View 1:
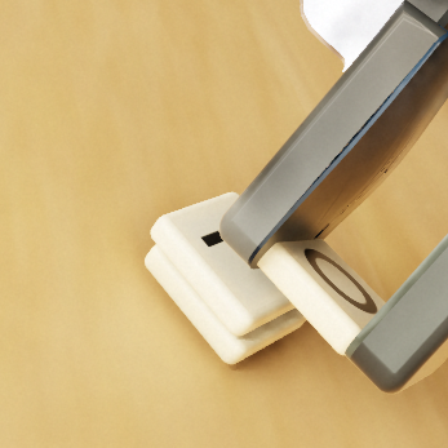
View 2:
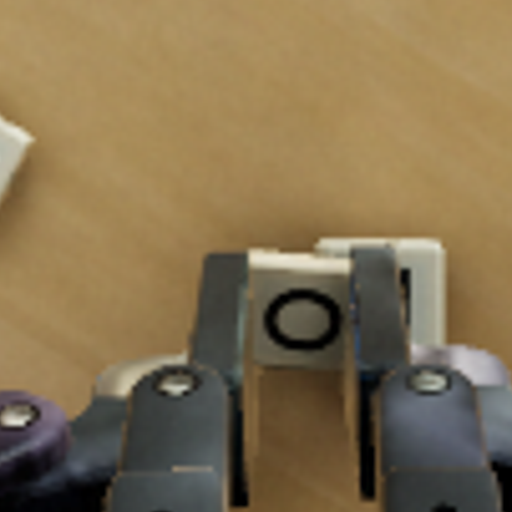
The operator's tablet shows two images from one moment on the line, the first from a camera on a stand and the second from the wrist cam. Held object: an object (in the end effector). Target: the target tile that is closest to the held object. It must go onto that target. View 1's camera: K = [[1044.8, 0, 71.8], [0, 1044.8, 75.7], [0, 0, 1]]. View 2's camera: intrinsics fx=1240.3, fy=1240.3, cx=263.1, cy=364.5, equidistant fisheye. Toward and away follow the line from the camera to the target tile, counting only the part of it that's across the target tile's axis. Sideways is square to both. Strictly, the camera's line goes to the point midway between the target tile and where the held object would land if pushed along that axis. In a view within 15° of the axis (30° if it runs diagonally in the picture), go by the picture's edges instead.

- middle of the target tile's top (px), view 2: (383, 303)
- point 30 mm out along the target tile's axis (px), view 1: (374, 93)
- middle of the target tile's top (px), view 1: (243, 249)
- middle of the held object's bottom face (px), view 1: (320, 303)

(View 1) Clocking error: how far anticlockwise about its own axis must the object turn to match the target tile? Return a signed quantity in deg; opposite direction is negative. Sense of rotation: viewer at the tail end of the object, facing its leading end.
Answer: 8

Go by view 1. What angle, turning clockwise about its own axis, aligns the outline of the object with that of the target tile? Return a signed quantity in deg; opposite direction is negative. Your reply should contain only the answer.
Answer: -8
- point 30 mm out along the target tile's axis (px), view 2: (379, 352)
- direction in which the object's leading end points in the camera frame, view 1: [-0.57, 0.78, 0.27]
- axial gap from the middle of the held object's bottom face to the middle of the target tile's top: 3.8 mm
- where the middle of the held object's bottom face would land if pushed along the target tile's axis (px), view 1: (304, 321)
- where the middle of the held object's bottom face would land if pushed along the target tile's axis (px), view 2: (304, 302)

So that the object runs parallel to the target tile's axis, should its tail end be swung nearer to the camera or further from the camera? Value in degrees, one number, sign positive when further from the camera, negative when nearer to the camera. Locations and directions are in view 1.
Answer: -17

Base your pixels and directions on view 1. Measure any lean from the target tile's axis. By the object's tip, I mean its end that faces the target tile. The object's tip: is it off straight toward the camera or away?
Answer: Toward, by 17°.

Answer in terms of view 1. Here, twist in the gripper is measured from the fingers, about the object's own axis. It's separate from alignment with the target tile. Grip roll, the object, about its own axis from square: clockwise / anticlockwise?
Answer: clockwise

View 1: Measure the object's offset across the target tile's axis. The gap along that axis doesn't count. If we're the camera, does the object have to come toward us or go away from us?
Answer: away from us

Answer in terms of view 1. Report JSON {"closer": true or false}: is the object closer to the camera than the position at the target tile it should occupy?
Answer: {"closer": true}
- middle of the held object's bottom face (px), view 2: (302, 307)
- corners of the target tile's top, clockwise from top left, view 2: (322, 244), (444, 243), (443, 362), (324, 361)
